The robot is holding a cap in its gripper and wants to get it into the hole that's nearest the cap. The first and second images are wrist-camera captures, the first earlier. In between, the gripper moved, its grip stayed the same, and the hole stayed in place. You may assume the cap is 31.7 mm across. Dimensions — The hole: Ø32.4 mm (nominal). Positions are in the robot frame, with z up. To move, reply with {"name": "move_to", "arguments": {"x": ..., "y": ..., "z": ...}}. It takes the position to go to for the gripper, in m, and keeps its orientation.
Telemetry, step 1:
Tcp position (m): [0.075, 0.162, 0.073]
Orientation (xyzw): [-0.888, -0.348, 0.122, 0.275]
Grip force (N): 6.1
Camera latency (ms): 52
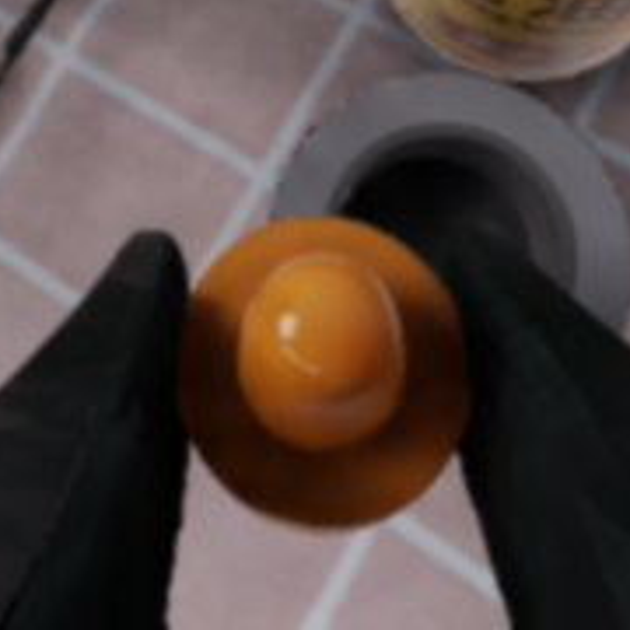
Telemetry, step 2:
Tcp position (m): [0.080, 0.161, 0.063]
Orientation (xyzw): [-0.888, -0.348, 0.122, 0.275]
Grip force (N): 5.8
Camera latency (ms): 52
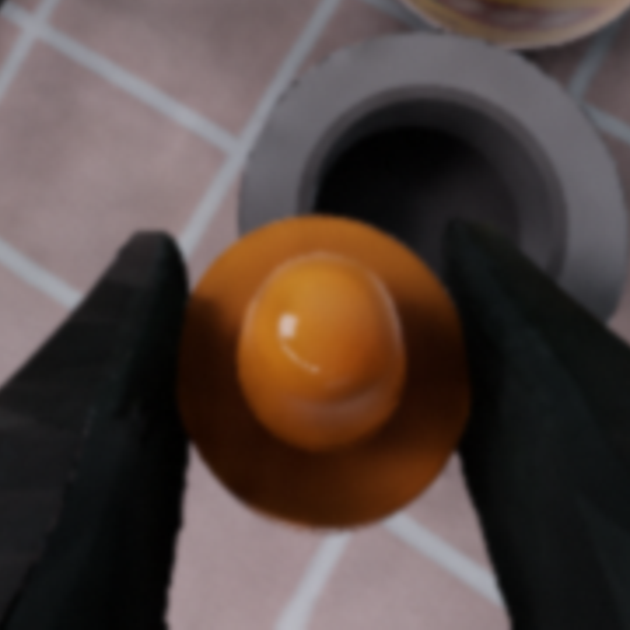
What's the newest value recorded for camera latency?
52 ms

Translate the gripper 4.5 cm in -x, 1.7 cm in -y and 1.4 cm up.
{"name": "move_to", "arguments": {"x": 0.035, "y": 0.144, "z": 0.077}}
